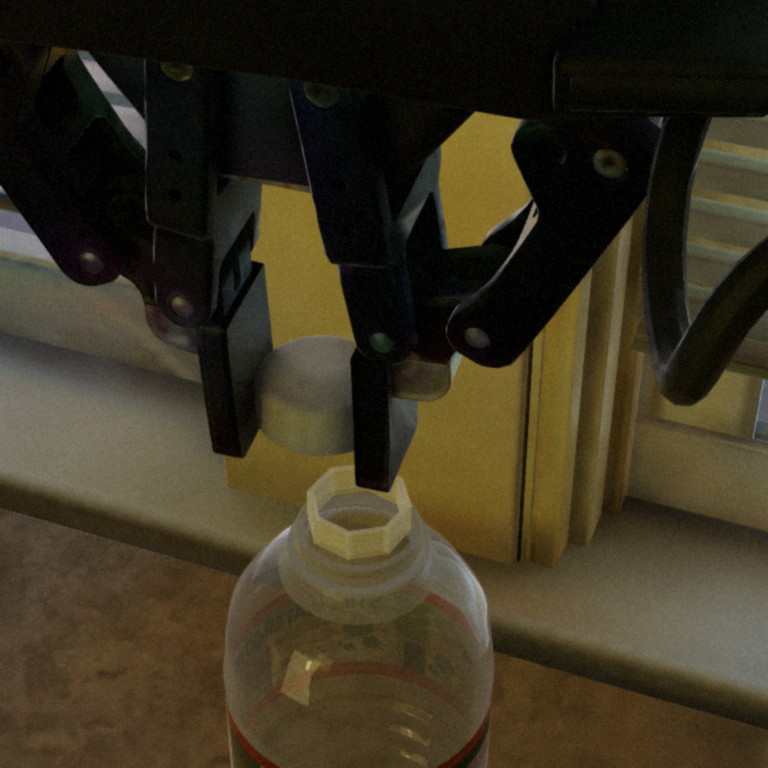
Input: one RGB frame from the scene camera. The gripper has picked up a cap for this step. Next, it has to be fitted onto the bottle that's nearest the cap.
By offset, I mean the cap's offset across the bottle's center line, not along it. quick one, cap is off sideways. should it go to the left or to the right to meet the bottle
to the right
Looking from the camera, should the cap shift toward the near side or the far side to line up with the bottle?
Near side
